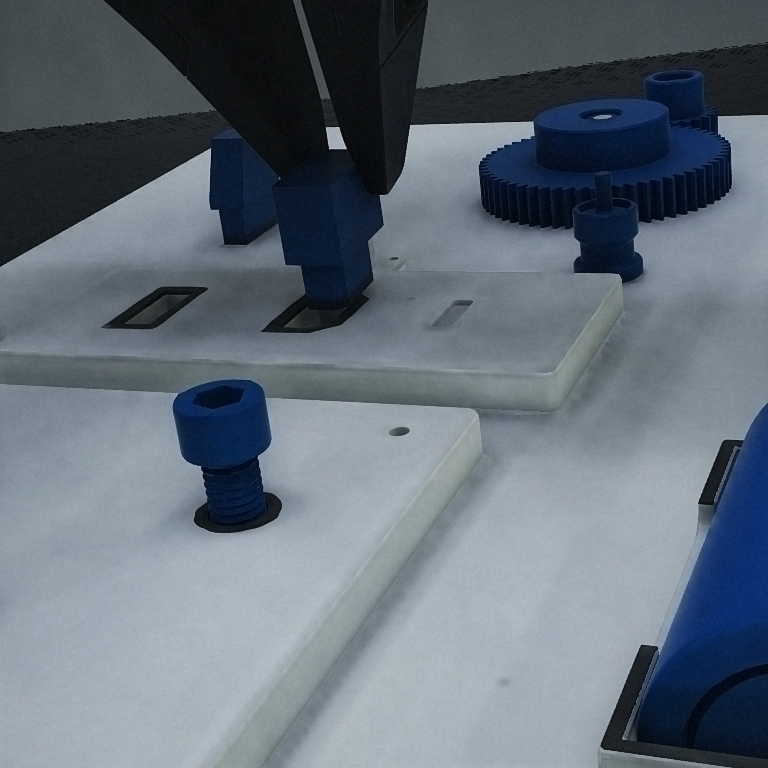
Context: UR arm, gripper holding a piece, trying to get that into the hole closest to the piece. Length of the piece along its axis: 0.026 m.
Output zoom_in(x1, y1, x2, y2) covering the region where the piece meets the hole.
zoom_in(200, 120, 480, 400)
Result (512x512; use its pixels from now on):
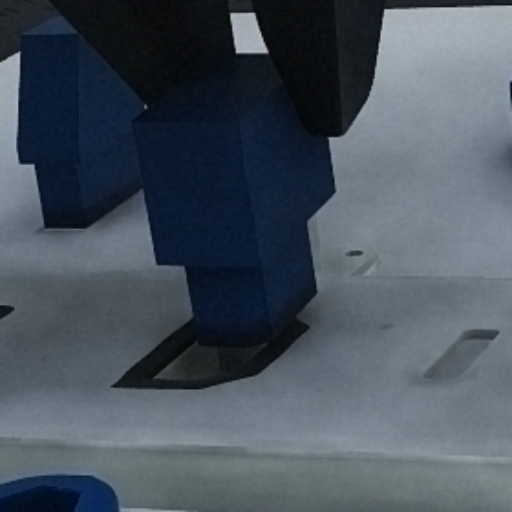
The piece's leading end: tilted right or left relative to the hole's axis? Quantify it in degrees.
Right, 1 degree
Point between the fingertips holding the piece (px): [261, 123]
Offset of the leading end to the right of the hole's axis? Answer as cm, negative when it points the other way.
0.51
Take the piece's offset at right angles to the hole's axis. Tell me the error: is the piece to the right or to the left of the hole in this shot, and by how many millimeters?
To the right, 5.1 millimeters
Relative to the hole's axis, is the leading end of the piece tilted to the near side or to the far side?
Far side
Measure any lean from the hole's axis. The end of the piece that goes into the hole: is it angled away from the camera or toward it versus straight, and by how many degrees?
Away from the camera, 4°
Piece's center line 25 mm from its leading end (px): [226, 94]
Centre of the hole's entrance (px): [219, 348]
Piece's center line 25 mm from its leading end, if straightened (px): [231, 90]
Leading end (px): [262, 315]
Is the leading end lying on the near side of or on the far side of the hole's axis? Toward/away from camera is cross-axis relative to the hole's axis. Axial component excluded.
Far side
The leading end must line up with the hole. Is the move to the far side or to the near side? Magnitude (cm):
Near side, 0.28 cm
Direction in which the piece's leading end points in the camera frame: [0.13, 0.89, 0.44]
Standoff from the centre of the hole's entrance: 0.21 cm
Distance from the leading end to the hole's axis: 0.58 cm
